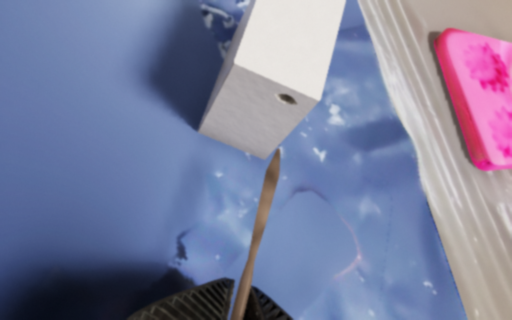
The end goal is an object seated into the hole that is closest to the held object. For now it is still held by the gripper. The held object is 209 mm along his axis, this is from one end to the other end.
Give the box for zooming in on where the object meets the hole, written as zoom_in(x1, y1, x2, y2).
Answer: zoom_in(190, 70, 330, 210)
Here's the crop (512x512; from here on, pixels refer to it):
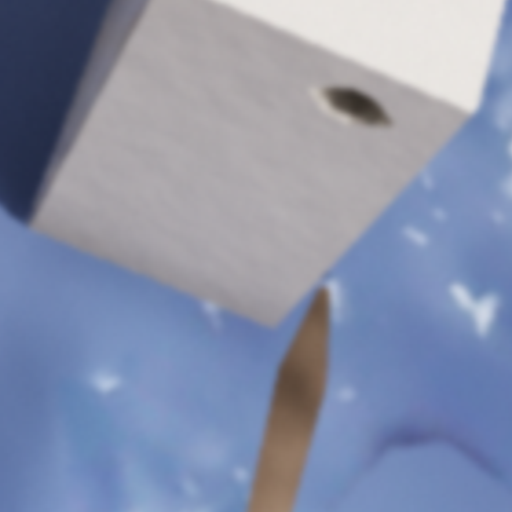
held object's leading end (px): (324, 288)
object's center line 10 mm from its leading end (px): (303, 375)
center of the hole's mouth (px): (351, 107)

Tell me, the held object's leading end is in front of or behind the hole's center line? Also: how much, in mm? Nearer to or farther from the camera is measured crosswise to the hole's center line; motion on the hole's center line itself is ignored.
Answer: 13.1 mm behind

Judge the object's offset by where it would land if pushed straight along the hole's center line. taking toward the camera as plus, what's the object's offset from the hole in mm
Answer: -13.1 mm
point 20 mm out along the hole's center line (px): (300, 280)
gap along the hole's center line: 13.1 mm
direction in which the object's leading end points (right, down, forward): [0.23, -0.86, 0.46]
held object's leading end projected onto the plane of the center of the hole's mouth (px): (355, 182)
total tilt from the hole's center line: 2.2°
